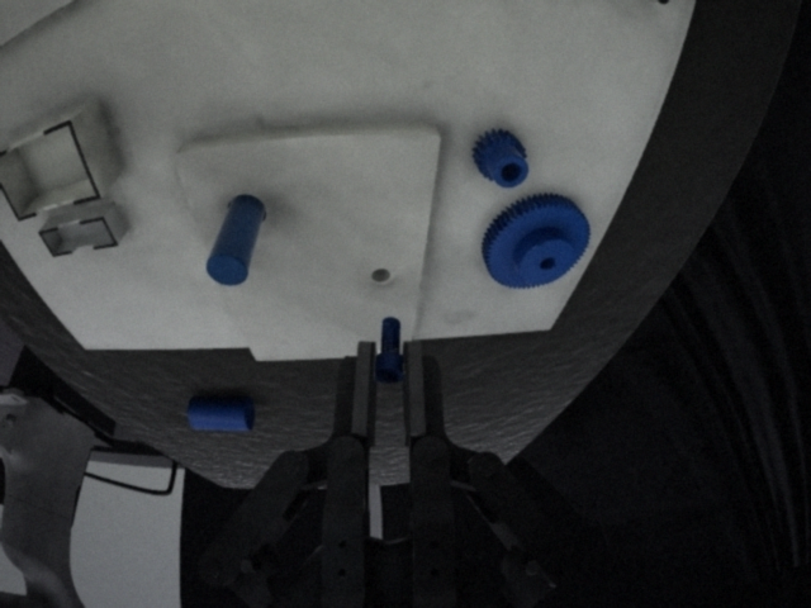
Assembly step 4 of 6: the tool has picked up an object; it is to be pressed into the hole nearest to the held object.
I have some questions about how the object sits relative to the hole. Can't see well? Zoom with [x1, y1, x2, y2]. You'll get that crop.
[350, 260, 520, 430]
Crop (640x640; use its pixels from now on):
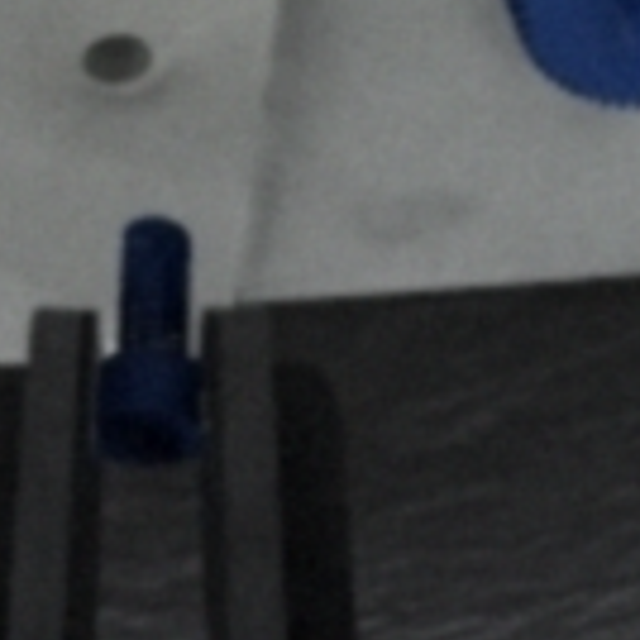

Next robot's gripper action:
Tilt the object's rear end 7° to the right, pivoting on its leading end. Shift the object 2.3 mm to the left and 3.7 mm further from the camera. Then slide it straight in.
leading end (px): (156, 236)
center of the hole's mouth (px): (118, 60)
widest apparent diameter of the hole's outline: 69 px
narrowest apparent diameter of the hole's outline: 48 px
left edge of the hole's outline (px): (83, 64)
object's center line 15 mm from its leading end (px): (152, 346)
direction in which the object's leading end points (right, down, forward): [0.01, -0.75, 0.66]

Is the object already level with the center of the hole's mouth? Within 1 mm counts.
no
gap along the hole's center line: 31.8 mm
